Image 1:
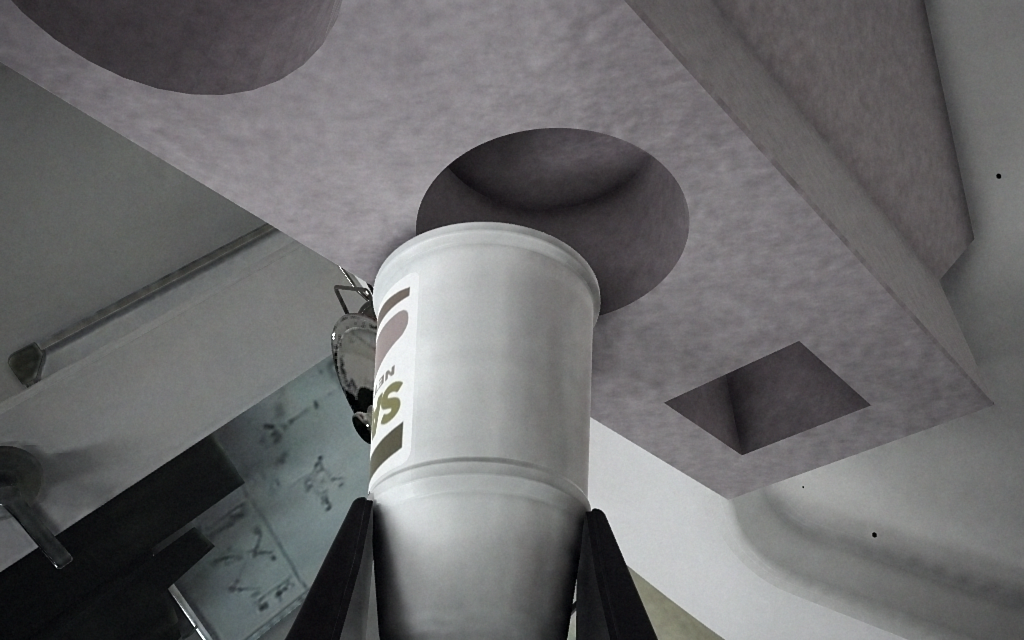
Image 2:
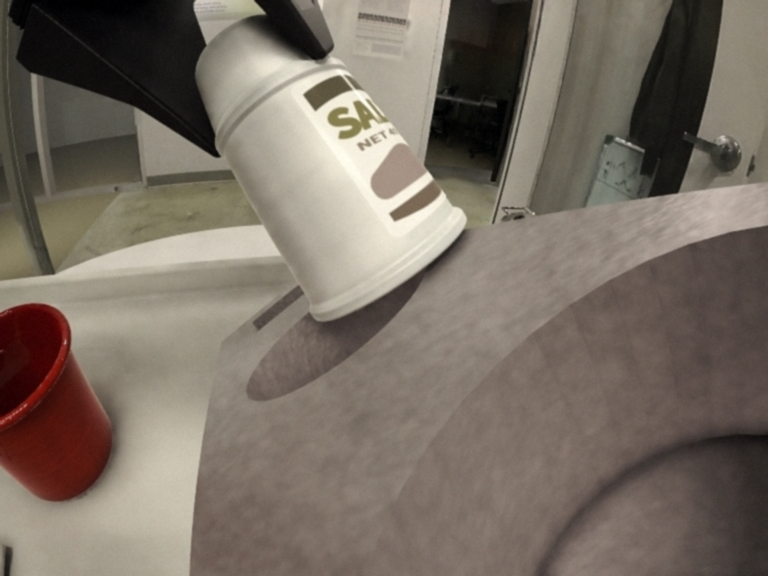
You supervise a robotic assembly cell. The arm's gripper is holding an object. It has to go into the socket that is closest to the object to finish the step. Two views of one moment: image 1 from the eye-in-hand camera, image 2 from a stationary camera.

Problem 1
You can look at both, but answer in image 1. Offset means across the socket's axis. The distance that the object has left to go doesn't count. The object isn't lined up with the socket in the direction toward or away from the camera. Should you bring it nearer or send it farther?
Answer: Nearer
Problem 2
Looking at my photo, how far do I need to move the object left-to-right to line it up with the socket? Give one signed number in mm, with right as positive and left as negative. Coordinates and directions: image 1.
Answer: +13 mm
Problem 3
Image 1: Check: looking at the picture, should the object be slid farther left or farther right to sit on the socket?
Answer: Farther right
